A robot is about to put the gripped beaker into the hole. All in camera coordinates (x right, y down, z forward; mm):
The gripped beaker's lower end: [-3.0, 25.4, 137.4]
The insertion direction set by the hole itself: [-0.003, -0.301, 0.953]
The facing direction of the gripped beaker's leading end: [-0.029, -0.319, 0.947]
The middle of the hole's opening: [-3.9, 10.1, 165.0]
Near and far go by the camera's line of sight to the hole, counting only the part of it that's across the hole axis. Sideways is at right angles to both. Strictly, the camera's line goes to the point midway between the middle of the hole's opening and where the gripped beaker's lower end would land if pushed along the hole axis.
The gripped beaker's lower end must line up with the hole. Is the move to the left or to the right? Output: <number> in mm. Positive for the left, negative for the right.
1

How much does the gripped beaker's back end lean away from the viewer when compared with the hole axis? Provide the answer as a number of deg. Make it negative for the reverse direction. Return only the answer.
1

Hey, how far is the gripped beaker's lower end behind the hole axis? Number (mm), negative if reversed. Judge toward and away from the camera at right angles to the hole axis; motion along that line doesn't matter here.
6

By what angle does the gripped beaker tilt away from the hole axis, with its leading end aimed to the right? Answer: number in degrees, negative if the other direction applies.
-2
